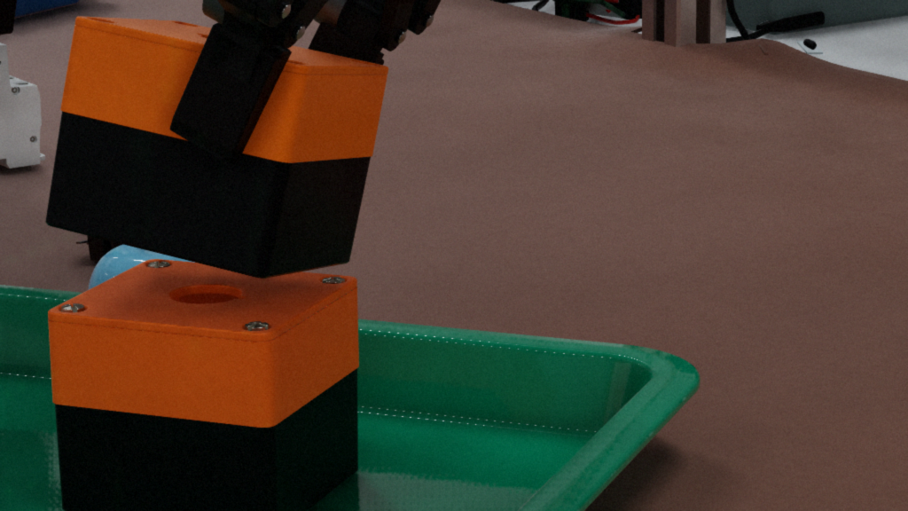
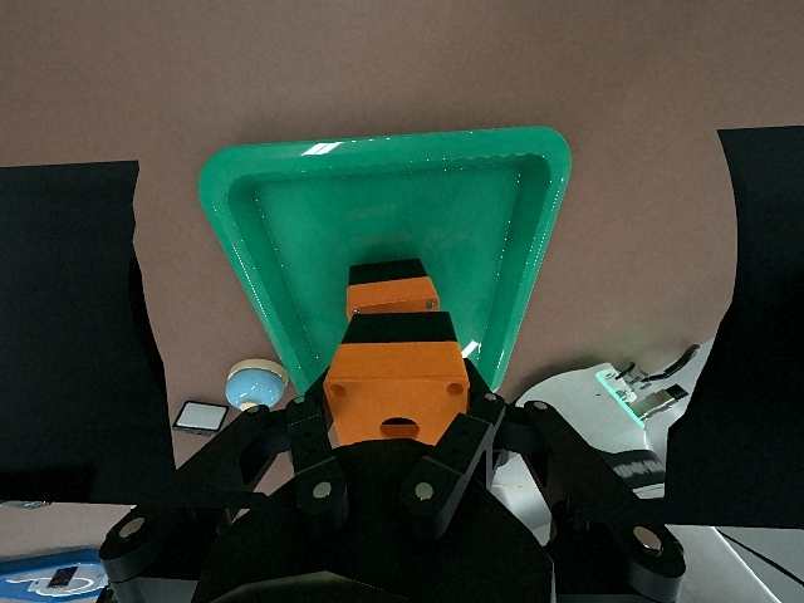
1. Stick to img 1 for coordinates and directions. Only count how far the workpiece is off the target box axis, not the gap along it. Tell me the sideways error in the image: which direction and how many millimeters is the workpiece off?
Left, 1 mm

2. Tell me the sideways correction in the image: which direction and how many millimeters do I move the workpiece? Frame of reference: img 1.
Right, 1 mm

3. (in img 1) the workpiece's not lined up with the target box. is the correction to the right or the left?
to the right

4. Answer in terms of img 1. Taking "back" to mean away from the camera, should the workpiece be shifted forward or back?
back

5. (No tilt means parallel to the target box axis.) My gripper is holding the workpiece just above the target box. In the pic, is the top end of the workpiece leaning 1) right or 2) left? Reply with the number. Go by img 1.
1

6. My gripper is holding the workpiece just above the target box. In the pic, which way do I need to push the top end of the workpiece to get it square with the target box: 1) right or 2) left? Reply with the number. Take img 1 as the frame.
2

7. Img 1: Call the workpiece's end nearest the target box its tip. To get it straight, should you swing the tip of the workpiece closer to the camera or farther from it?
farther

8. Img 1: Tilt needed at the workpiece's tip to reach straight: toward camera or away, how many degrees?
Away, 5°
